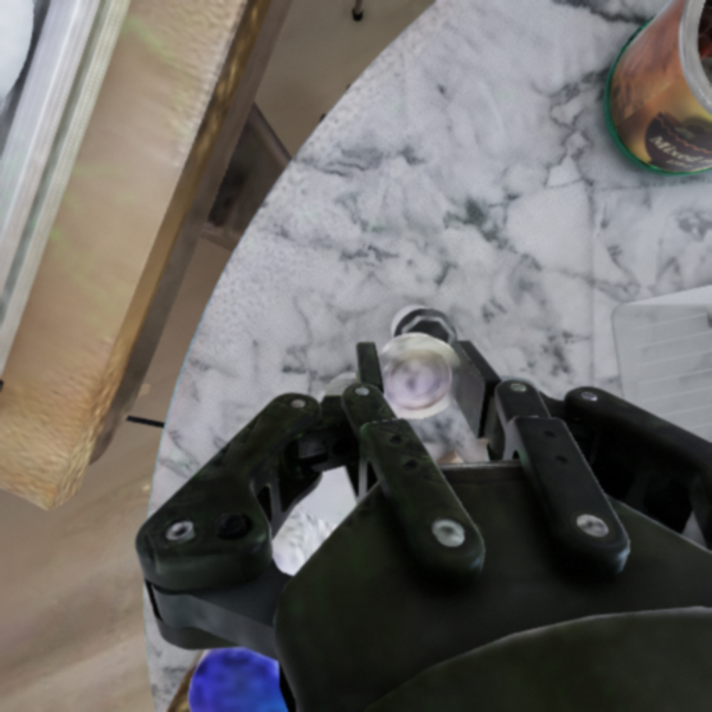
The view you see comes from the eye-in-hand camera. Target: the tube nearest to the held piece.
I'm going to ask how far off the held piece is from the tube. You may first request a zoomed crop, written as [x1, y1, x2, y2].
[350, 290, 490, 430]
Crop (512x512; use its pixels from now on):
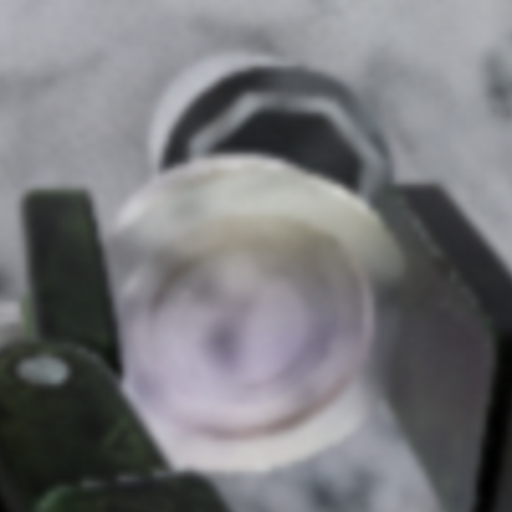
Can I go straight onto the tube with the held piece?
Not yet. Swing the held piece's back end 5° left and 19° up in the image, pivoting on its leading end. Move the held piece 7.1 mm right and 7.6 mm up in the image. Then slide it straight on.
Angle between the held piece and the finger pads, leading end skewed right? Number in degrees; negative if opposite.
+2
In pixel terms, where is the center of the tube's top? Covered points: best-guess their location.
(285, 195)
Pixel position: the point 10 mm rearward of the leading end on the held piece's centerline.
(240, 317)
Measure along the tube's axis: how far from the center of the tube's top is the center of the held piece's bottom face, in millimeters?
Hard to tell when looking along the axis: about 0 to 13 mm. A look from the side would settle it.
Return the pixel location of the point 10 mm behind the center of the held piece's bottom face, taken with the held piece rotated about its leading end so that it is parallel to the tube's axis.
(232, 287)
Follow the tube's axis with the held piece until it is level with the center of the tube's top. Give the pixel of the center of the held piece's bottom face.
(221, 260)
